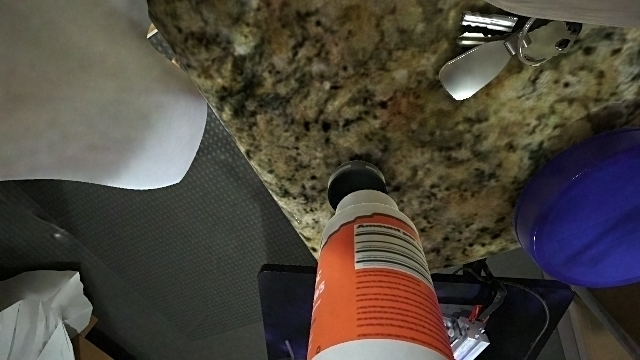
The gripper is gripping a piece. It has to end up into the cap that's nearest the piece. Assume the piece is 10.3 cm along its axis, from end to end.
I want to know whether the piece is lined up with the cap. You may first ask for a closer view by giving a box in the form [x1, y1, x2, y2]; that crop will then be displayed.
[180, 40, 500, 360]
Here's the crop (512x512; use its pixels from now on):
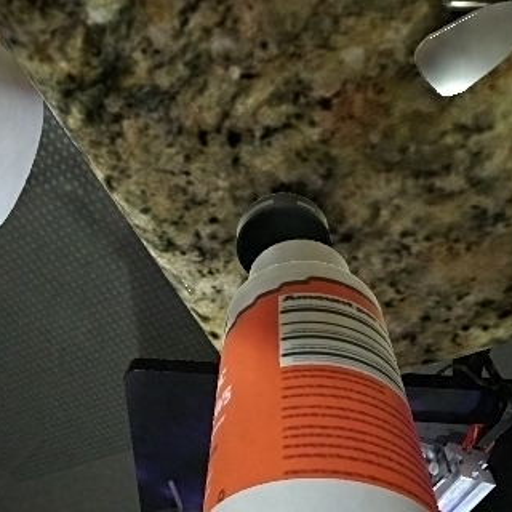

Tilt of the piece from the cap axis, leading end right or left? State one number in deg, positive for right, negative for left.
1

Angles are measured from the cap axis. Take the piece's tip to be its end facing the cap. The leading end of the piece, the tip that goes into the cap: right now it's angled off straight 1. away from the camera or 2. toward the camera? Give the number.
2

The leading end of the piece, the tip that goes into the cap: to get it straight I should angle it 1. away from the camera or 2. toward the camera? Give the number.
1

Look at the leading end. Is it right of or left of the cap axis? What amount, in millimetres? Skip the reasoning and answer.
Right, 4.7 mm

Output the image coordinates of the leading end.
(298, 281)

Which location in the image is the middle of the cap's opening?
(283, 248)

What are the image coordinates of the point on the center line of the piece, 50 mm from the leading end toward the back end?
(307, 393)

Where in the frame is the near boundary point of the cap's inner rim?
(279, 209)

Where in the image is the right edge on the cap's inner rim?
(328, 244)

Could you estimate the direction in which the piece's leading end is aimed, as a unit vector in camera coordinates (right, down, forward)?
[0.08, -0.52, 0.85]

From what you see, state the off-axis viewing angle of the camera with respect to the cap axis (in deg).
32 deg

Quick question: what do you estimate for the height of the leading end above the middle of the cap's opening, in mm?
26.2 mm

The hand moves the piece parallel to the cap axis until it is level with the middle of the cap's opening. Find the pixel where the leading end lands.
(294, 244)

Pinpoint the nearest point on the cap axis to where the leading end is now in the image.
(286, 286)
